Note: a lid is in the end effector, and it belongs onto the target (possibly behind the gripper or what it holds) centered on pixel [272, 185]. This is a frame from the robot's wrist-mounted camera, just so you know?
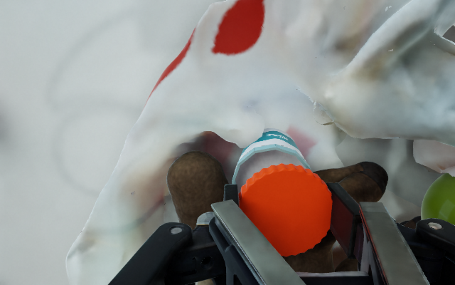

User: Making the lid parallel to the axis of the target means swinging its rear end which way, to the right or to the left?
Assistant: Left

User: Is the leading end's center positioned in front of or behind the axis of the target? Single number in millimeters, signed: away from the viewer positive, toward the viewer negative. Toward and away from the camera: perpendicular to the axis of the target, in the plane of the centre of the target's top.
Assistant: 9

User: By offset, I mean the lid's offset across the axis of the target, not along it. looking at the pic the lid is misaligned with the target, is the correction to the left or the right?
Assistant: to the left

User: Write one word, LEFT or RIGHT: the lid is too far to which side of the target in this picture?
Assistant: RIGHT

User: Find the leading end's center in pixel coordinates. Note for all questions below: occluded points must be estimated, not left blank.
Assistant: (282, 207)

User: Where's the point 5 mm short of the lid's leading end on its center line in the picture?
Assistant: (284, 212)

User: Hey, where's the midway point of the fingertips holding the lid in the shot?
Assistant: (280, 197)

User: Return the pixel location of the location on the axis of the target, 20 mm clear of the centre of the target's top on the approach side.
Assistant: (273, 203)

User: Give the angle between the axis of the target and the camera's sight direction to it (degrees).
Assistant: 27

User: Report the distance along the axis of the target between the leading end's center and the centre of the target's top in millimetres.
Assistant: 9 mm

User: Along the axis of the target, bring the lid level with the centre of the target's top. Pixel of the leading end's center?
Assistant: (281, 199)

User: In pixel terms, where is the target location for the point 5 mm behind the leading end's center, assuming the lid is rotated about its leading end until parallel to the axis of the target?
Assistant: (283, 212)

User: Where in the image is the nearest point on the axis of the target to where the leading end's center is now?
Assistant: (272, 193)

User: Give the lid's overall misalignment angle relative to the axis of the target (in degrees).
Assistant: 7
